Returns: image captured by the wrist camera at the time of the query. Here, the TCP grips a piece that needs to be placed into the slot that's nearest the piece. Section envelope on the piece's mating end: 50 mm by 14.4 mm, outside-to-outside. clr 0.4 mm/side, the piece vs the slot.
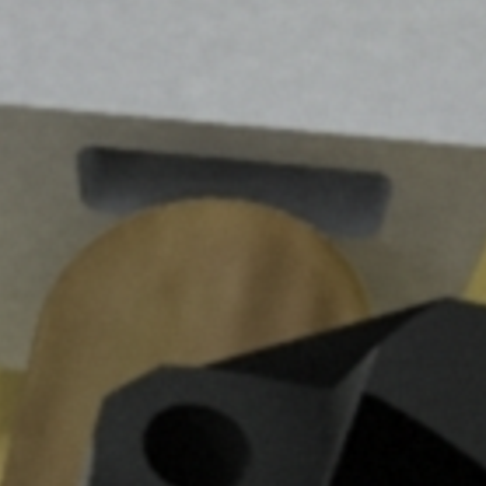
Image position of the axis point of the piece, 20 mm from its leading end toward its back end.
[206, 330]
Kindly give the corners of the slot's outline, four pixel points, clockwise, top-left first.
[74, 144], [397, 174], [377, 240], [81, 210]
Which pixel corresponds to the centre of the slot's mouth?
[229, 193]
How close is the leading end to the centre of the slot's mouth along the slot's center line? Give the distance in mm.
9.1 mm
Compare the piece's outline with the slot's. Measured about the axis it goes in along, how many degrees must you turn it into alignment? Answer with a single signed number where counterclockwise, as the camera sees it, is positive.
-2 degrees
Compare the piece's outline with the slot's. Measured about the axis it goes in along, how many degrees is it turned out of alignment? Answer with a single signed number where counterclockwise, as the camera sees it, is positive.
+2 degrees
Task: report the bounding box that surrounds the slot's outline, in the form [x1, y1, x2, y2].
[74, 144, 397, 240]
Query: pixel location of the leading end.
[224, 222]
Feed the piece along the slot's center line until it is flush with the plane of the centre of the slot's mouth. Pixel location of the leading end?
[232, 176]
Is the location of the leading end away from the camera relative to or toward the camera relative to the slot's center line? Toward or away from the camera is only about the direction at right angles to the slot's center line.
Toward
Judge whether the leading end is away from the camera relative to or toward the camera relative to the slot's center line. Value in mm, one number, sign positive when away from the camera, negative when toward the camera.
-3.9
